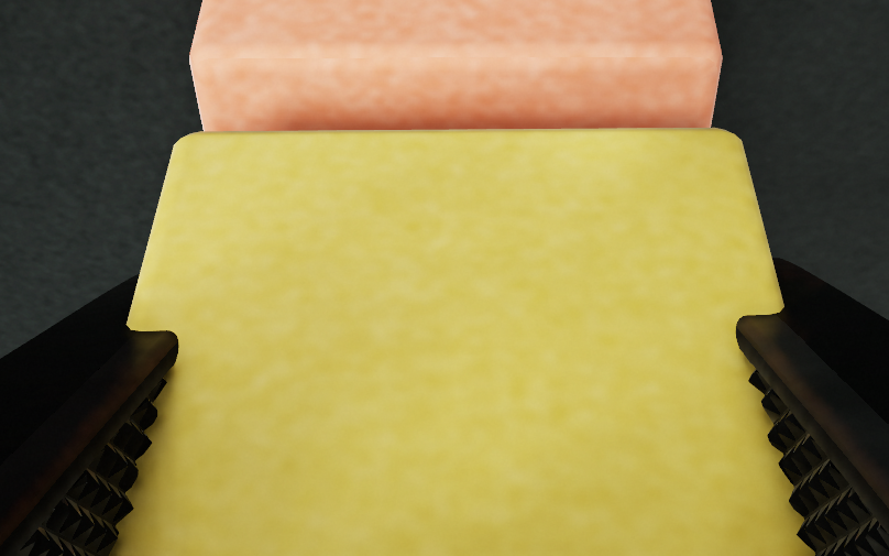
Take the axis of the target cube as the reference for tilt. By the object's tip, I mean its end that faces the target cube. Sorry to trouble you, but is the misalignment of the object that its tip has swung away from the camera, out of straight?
Yes
